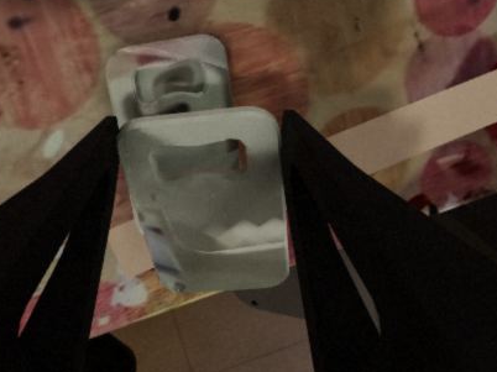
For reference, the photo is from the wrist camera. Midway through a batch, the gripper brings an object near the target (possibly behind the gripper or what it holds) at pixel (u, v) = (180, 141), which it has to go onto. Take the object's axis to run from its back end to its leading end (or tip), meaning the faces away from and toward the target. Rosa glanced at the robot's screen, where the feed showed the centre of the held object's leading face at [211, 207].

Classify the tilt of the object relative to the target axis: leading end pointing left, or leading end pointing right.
Right
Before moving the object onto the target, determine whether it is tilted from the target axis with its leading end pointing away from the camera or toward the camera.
Toward
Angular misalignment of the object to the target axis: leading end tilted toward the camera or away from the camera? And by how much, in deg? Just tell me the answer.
Toward, 16°
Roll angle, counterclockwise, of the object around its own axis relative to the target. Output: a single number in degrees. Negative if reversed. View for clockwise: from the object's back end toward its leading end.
1
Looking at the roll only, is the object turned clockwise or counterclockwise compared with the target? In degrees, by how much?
Counterclockwise, 1°
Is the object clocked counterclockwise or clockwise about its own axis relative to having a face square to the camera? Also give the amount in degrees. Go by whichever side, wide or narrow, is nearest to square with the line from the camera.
Counterclockwise, 7°
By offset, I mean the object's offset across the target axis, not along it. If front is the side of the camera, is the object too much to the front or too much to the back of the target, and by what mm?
Too much to the back, 11.3 mm.
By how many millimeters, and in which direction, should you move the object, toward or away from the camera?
11.3 mm toward the camera
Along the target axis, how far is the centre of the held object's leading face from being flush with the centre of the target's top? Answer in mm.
32.7 mm
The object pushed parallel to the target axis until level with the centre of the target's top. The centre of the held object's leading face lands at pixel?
[197, 162]
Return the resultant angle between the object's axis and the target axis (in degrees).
20°
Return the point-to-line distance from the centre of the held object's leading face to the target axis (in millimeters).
12.2 mm
